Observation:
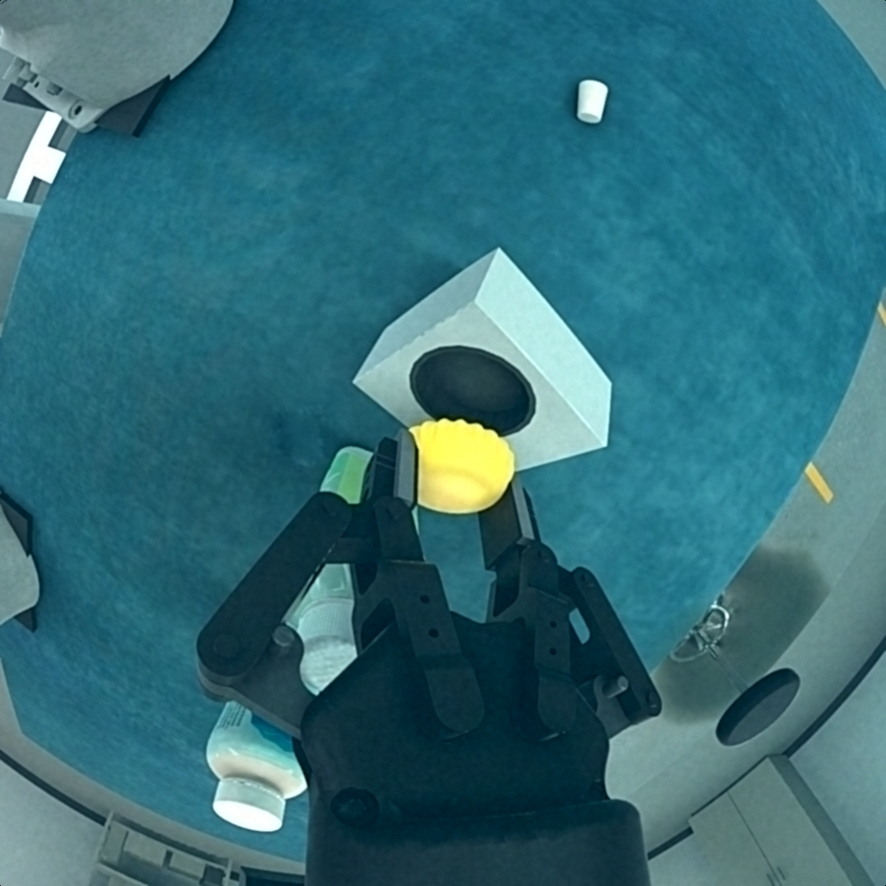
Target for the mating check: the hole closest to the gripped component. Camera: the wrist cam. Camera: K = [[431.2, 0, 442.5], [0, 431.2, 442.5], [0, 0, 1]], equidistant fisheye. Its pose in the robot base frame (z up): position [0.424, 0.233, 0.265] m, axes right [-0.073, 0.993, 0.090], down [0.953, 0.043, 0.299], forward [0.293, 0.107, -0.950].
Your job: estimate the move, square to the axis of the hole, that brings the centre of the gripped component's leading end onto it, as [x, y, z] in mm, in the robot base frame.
[-8.9, -0.8, 7.0]
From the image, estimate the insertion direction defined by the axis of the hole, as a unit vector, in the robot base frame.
[-0.60, 0.32, -0.73]
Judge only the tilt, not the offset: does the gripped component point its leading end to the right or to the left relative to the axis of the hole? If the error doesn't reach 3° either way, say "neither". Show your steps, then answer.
Leading end at [455, 452]
20 mm back along its center line: [449, 496]
If it were straight, that would be at [439, 494]
The difference has a component of 10.0 px to the right
At about 2.7 px/mm, that's 10.0 / 2.7 = 3.7 mm
Its back end leans asin(3.7 / 20) = 11° that way, so its leading end points to the left
So: left
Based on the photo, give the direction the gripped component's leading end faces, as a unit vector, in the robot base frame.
[-0.61, 0.14, -0.78]
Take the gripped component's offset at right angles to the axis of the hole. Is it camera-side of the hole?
No.
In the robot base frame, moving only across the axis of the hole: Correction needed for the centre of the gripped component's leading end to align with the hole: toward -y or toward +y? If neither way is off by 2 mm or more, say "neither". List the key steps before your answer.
Move to the right ≈ -1.5 mm, along [0.25, 0.95, 0.21]
Move further from the camera ≈ -11.2 mm, along [0.76, -0.05, -0.65]
y: -1.5 × 0.95 + -11.2 × -0.05 = -0.9 mm
So: neither
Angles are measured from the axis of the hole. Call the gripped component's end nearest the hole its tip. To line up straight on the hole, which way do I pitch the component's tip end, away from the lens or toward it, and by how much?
Toward the lens, 2°
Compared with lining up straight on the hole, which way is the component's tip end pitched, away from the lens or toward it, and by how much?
Away from the lens, 2°
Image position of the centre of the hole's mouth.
[471, 396]
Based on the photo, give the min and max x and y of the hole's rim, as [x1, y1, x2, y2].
[415, 351, 529, 434]
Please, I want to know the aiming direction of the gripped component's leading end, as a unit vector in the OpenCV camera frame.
[0.11, -0.81, 0.58]
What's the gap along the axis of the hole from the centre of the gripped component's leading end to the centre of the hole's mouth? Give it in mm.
20.4 mm
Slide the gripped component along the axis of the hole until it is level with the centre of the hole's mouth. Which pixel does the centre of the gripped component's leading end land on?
[468, 413]
